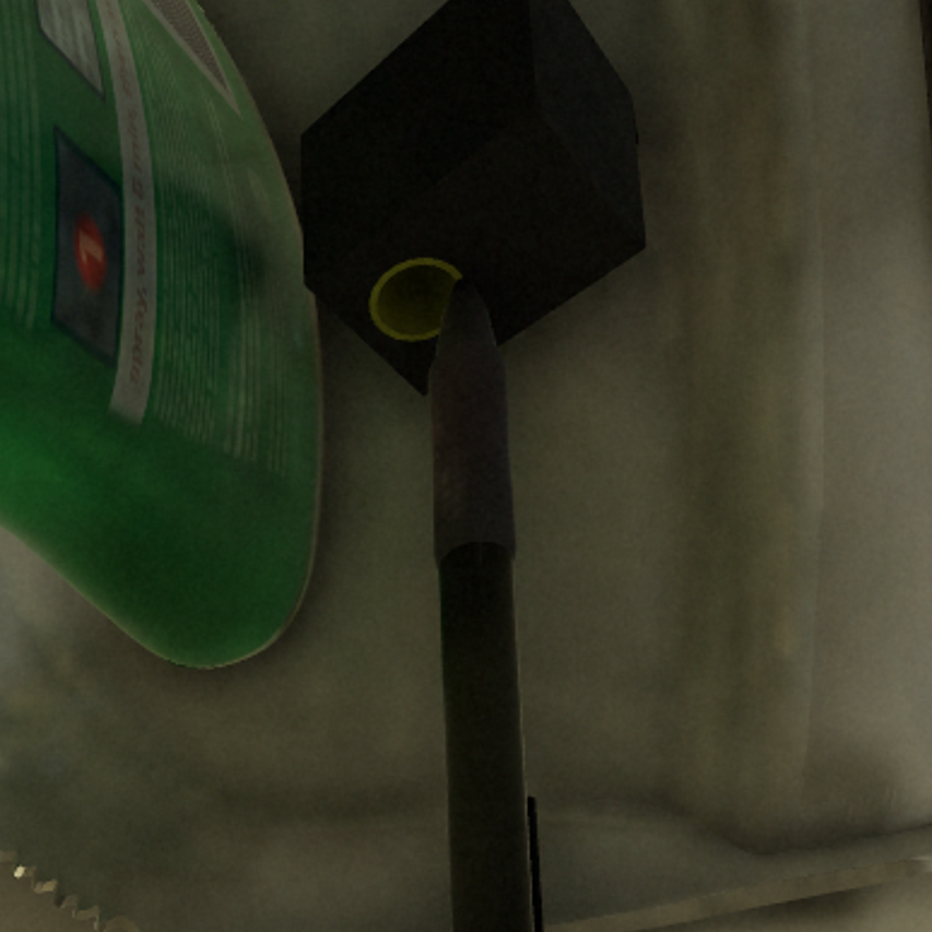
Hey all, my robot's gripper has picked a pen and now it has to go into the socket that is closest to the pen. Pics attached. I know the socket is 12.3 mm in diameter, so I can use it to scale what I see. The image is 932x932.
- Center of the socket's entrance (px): [418, 300]
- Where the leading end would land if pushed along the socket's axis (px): [462, 275]

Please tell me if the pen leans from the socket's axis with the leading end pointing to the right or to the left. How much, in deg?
1° right

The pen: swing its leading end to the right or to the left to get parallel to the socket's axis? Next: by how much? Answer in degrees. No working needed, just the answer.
1° left
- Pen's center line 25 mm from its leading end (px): [469, 427]

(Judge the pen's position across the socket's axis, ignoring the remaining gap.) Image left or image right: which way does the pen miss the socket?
Image right

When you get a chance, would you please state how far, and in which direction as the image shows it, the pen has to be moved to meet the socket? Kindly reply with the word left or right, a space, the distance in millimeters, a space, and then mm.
left 7 mm
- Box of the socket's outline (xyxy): [376, 265, 459, 334]

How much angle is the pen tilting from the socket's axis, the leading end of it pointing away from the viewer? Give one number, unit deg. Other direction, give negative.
2

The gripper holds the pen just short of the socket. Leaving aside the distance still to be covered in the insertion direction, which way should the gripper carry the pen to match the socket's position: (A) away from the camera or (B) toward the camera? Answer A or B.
A
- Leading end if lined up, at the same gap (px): [418, 310]
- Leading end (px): [462, 285]
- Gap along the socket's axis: 2 mm
